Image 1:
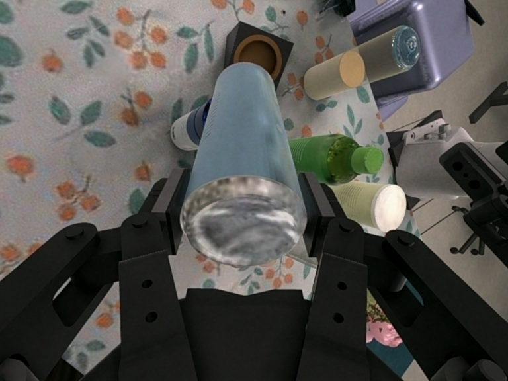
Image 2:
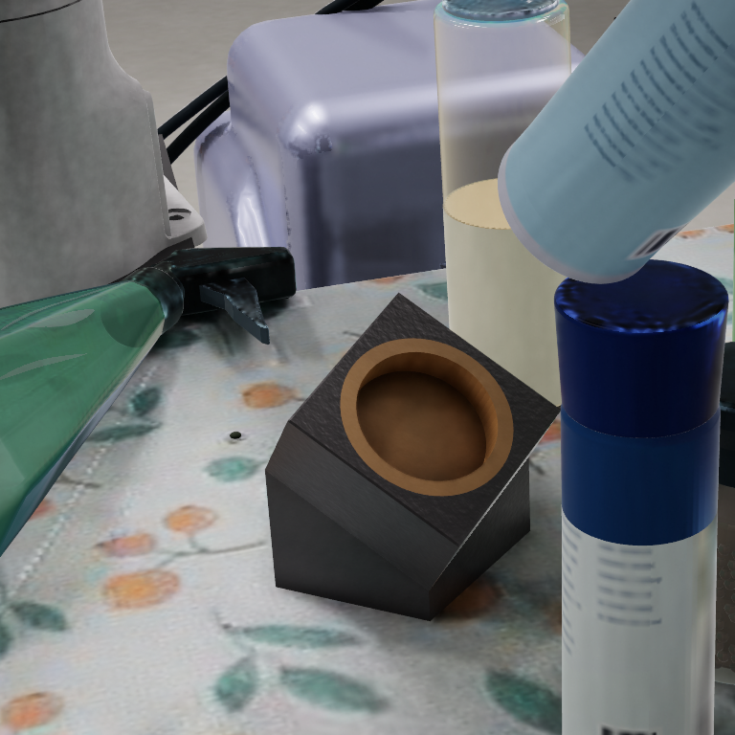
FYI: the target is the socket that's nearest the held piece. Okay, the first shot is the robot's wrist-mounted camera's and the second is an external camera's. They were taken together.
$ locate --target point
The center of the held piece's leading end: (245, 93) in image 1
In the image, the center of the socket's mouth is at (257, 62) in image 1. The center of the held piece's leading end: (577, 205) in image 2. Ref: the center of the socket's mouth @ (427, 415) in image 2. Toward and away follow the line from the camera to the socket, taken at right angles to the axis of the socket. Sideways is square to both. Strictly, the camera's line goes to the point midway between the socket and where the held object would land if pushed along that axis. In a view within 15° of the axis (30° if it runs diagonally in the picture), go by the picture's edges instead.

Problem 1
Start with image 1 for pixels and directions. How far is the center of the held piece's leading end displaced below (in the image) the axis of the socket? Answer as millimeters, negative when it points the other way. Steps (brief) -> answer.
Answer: Leading end at (245, 93), socket at (257, 62)
Gap along the axis ≈ 155.4 mm
Pushed straight in, it lands at (243, 64)
Its miss has a component of 2.2 px down in the image
Scale that way ≈ 0.82 px/mm
Offset = 2.2 / 0.82 = 2.7 mm
So: 2.7
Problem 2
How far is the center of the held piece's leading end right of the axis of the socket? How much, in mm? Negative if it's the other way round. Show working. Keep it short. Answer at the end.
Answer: Leading end at (245, 93), socket at (257, 62)
Gap along the axis ≈ 155.4 mm
Pushed straight in, it lands at (243, 64)
Its miss has a component of 14.1 px left
Scale that way ≈ 0.75 px/mm
Offset = 14.1 / 0.75 = 18.8 mm
So: -18.8
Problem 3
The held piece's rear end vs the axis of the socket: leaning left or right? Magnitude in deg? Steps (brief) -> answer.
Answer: Leading end at (245, 93)
50 mm back along its center line: (244, 122)
If it were straight, that would be at (245, 111)
The difference has a component of 1.1 px left
At about 1.43 px/mm, that's 1.1 / 1.43 = 0.8 mm
Its rear end leans asin(0.8 / 50) = 1° that way, so its leading end points right
So: Left, 1 deg
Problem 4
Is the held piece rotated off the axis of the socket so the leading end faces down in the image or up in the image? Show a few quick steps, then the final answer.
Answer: Leading end at (245, 93)
50 mm back along its center line: (244, 122)
If it were straight, that would be at (245, 111)
The difference has a component of 10.4 px down in the image
At about 1.42 px/mm, that's 10.4 / 1.42 = 7.3 mm
Its rear end leans asin(7.3 / 50) = 8° that way, so its leading end points up in the image
So: Up
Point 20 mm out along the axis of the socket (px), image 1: (258, 65)
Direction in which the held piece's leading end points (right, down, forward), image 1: [-0.02, -0.67, 0.74]
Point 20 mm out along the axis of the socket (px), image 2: (444, 387)
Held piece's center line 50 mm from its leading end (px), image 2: (667, 109)
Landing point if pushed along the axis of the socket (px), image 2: (422, 461)
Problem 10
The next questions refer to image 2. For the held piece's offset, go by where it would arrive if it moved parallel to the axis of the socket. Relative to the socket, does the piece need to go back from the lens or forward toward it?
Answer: Back from the lens, 17.8 mm.
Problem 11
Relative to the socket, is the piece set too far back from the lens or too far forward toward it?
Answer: Too far forward toward the lens, 17.8 mm.
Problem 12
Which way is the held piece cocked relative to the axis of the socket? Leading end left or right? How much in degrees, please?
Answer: Left, 8 deg
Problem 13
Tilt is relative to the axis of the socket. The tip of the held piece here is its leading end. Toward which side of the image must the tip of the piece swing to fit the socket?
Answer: Right
